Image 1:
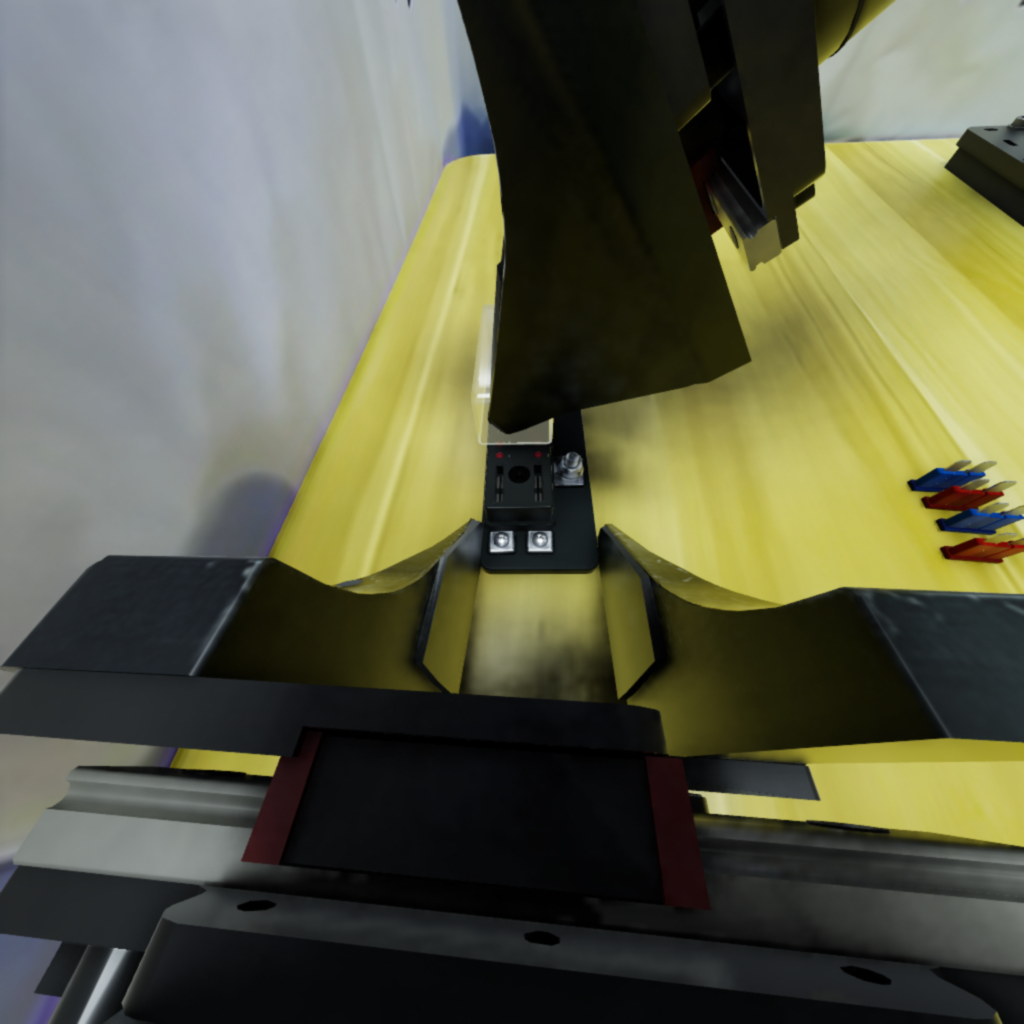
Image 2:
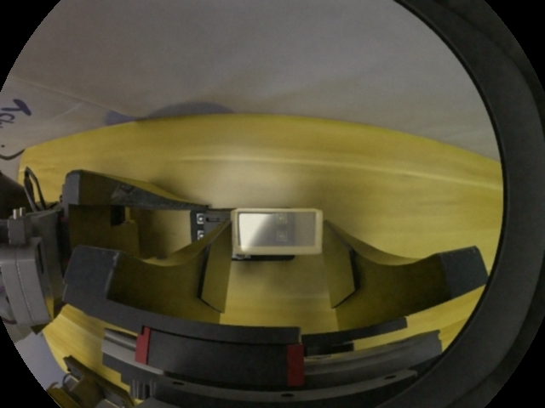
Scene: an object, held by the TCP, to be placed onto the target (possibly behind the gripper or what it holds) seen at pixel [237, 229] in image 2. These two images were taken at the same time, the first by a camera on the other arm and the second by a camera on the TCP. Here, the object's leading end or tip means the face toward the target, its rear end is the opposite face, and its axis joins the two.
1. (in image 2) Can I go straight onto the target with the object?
Not yet. Move the object 3.3 cm left and 0.2 cm toward the bottom of the picture. Then slide it straight on.
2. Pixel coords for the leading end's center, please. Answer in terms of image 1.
(516, 391)
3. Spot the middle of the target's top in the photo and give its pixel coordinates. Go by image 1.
(518, 448)
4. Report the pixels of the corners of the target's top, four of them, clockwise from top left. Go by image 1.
(489, 399), (548, 398), (554, 507), (482, 508)
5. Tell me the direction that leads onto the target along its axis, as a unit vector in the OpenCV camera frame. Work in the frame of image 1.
[0.05, 0.50, 0.87]
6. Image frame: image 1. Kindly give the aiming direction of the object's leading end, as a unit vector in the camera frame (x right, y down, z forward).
[0.05, 0.49, 0.87]
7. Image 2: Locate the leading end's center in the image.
(276, 228)
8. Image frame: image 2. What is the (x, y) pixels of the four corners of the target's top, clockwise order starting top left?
(202, 212), (273, 212), (274, 246), (203, 245)
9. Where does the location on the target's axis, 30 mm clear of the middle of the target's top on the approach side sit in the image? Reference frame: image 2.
(229, 235)
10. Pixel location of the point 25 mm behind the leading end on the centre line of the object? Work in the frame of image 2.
(276, 233)
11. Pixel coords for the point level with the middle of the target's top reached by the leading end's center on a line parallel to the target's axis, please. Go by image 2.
(276, 227)
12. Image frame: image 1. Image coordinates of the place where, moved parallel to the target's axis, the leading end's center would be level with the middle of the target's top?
(516, 396)
